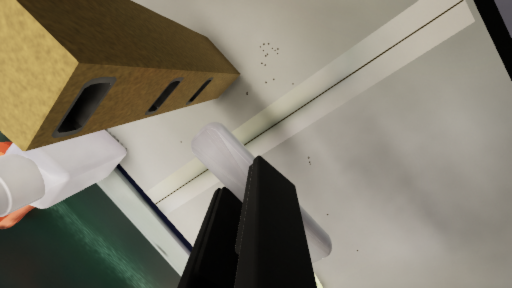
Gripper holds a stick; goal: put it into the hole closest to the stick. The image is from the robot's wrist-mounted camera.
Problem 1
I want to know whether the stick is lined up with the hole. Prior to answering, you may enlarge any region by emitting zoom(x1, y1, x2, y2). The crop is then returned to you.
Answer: zoom(70, 20, 280, 230)
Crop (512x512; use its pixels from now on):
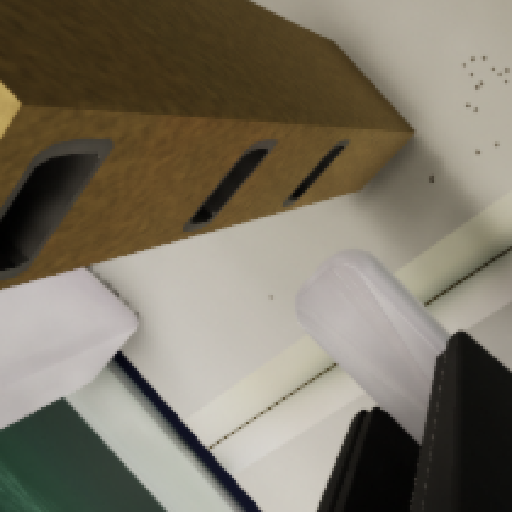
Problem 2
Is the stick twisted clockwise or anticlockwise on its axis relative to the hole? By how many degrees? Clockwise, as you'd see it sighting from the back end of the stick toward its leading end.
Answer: 4.9 degrees anticlockwise
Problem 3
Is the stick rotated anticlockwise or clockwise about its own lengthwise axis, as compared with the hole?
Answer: Anticlockwise
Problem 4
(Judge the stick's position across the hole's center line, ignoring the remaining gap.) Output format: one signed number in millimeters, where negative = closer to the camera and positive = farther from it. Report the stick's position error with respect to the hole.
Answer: -11.8
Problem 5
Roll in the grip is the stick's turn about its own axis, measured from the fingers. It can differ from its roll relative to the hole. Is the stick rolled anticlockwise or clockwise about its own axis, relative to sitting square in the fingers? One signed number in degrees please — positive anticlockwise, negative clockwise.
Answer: -0.7
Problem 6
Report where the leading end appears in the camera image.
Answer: (315, 270)
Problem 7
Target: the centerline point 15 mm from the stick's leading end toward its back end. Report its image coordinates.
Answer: (371, 327)
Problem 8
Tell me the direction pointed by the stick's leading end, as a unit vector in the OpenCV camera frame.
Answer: [-0.68, -0.72, -0.12]
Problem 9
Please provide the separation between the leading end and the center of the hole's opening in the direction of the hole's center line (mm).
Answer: 25.5
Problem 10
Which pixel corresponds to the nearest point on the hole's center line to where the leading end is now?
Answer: (316, 277)
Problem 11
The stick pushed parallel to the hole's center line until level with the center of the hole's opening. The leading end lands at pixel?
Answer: (216, 168)
